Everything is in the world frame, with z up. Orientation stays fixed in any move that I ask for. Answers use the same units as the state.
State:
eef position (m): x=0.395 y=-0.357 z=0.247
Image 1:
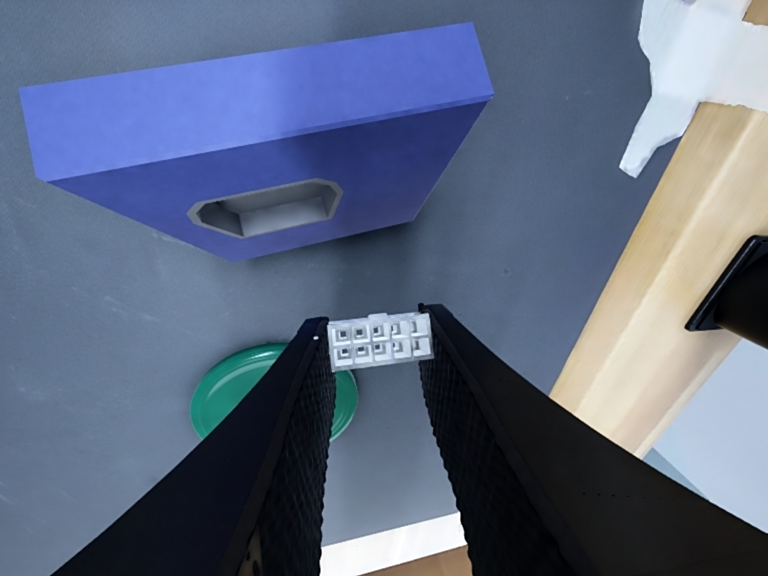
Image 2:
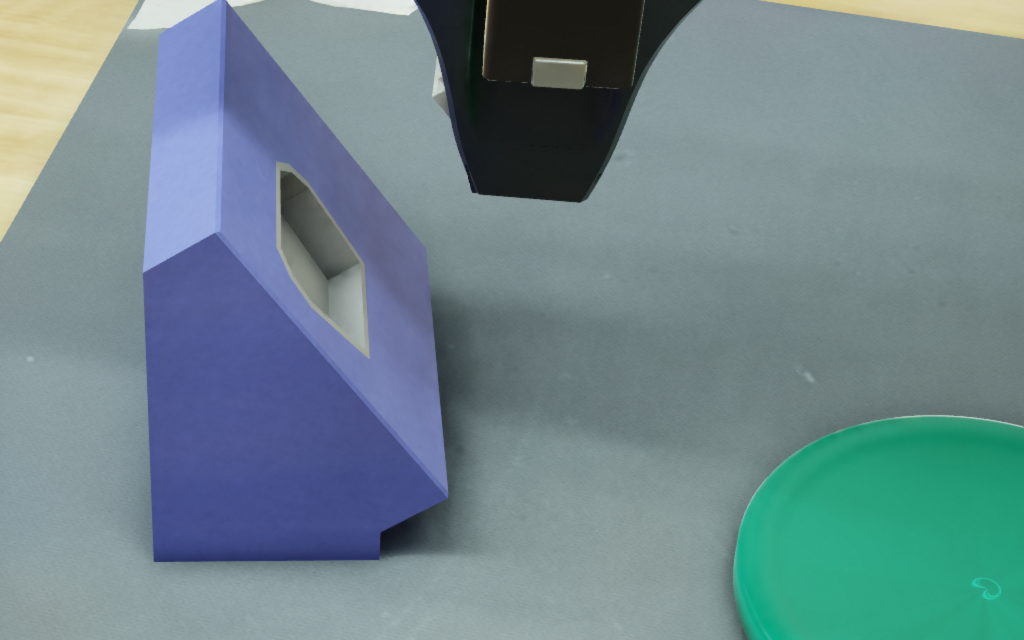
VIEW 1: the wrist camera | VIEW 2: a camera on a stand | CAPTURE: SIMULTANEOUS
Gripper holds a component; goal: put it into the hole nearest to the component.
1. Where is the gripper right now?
x=0.395 y=-0.357 z=0.247

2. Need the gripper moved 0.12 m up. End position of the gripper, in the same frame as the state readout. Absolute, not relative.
x=0.395 y=-0.357 z=0.367
